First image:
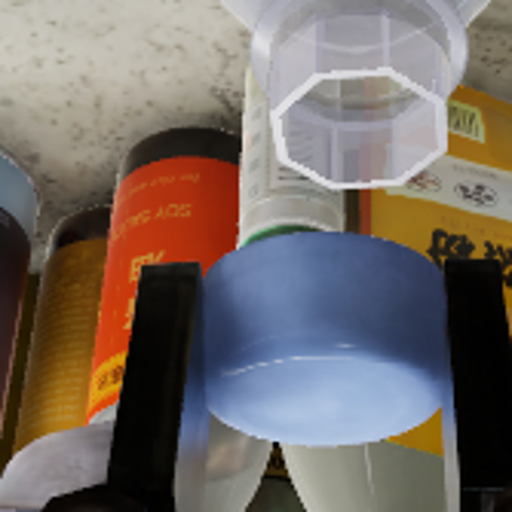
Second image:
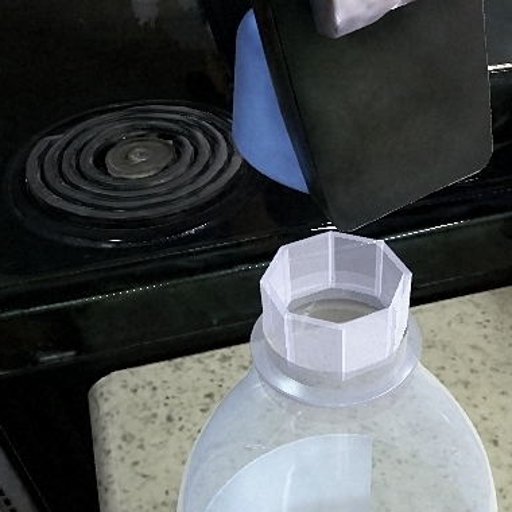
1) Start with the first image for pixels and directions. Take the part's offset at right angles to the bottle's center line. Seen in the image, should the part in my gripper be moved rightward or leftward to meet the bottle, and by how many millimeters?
Rightward, 5 mm

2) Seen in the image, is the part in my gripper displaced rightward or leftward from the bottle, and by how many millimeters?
Leftward, 5 mm

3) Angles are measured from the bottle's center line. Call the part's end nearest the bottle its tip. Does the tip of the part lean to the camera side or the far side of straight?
It leans to the camera side, by 8°.

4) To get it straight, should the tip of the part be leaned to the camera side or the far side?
Lean it 8° to the far side.

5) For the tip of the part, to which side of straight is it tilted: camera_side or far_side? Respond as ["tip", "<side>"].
["tip", "camera_side"]
